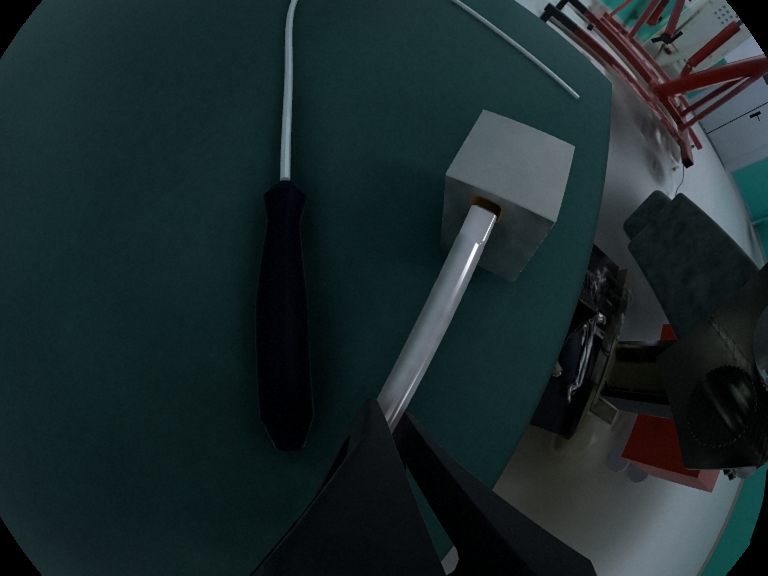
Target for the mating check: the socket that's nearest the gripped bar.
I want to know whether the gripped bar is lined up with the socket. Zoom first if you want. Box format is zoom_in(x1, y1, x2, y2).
zoom_in(430, 180, 560, 310)
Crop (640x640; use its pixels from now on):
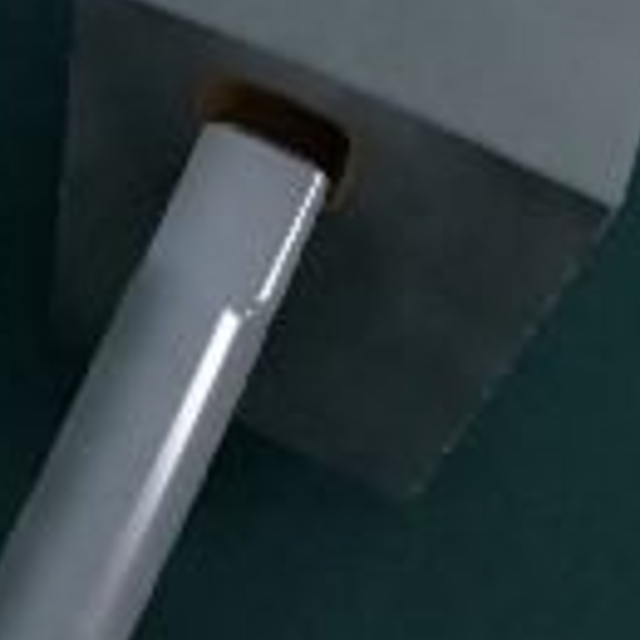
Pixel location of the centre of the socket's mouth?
x=273, y=143
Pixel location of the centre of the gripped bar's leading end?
x=262, y=160
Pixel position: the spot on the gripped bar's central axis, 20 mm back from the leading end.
x=152, y=410
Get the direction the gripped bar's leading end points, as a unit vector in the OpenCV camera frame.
[0.44, -0.89, 0.05]
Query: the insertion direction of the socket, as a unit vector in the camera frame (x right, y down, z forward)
[0.49, -0.84, 0.23]
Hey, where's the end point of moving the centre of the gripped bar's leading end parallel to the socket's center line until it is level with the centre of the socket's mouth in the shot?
x=269, y=145
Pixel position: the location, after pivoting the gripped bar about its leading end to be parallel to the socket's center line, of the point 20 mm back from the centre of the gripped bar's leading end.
x=152, y=389
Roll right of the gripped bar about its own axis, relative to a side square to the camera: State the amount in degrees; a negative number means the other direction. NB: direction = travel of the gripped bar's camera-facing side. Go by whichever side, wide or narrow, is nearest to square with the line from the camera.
2
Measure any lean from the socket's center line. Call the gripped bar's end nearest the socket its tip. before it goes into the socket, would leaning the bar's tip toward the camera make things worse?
yes
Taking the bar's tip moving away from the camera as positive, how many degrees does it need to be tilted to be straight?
11°
